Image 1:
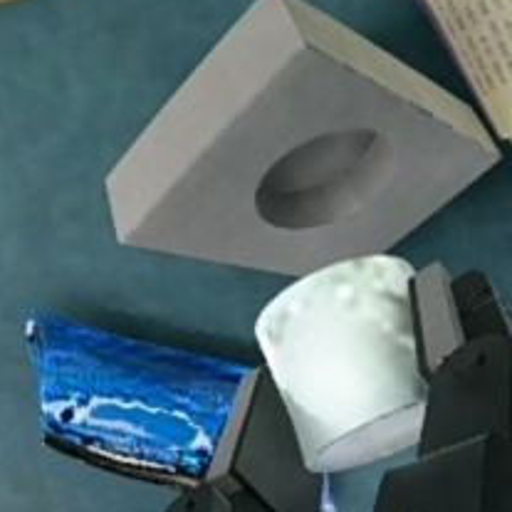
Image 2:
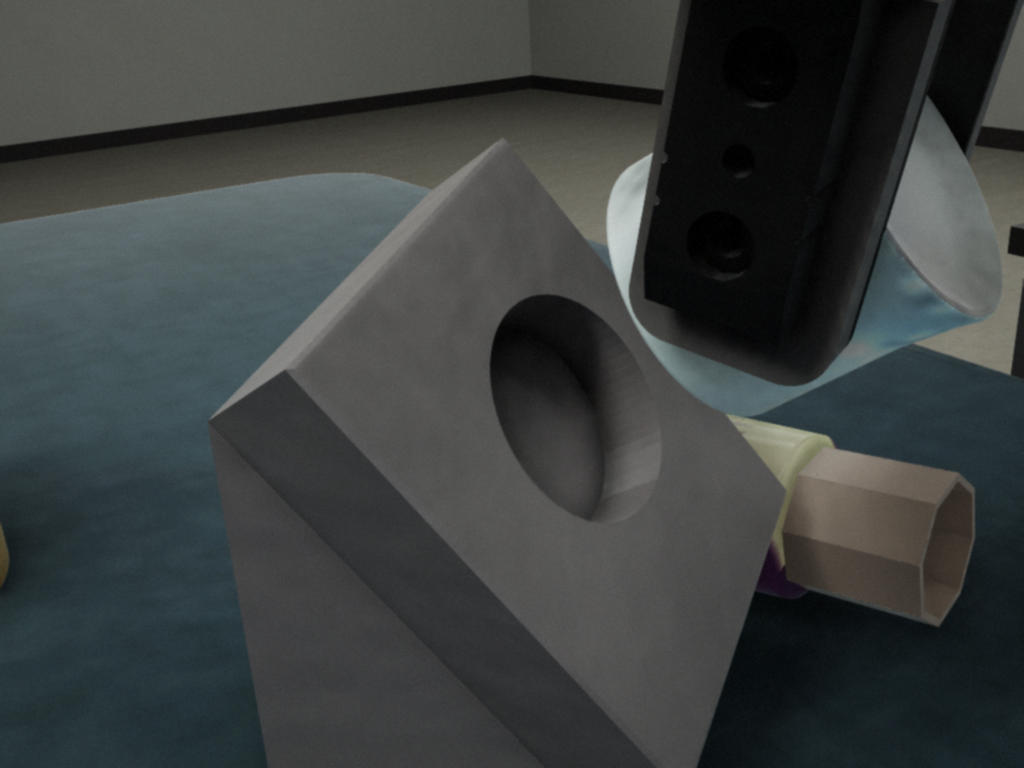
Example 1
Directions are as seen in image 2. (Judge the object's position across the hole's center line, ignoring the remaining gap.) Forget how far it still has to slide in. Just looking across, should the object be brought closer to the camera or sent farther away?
farther away
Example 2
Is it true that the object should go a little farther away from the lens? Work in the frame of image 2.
Yes
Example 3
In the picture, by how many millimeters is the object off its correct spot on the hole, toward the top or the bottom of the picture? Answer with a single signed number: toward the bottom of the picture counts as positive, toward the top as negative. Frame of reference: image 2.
-7.3 mm
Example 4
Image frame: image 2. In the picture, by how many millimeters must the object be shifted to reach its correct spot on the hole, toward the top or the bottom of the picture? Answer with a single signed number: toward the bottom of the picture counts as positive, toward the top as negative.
+7.3 mm
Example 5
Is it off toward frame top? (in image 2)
Yes
